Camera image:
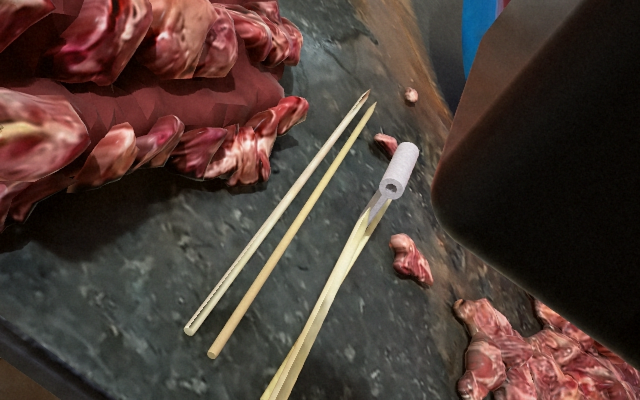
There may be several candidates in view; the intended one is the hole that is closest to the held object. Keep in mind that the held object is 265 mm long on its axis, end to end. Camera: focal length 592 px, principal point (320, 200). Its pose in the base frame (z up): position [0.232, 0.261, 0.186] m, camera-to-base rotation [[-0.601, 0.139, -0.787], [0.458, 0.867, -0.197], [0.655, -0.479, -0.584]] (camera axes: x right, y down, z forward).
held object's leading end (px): (370, 207)
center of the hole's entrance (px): (391, 188)
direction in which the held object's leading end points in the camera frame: [0.30, -0.47, 0.83]
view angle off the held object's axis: 32 degrees
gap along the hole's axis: 1.8 cm
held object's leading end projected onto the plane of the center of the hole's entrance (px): (379, 187)

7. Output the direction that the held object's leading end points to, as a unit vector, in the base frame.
[-0.90, -0.43, -0.07]

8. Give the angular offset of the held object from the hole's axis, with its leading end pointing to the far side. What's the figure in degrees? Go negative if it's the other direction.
4

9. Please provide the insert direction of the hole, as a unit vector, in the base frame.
[-0.89, -0.46, 0.00]

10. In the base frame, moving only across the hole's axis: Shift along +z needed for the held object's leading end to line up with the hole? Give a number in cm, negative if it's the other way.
0.4

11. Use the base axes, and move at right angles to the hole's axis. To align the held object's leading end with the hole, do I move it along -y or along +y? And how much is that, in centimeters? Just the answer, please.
0.3 cm +y

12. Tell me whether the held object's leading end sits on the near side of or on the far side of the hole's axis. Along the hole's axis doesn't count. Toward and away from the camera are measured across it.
far side

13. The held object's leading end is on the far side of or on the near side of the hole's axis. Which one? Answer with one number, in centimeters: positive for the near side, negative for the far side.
-0.2
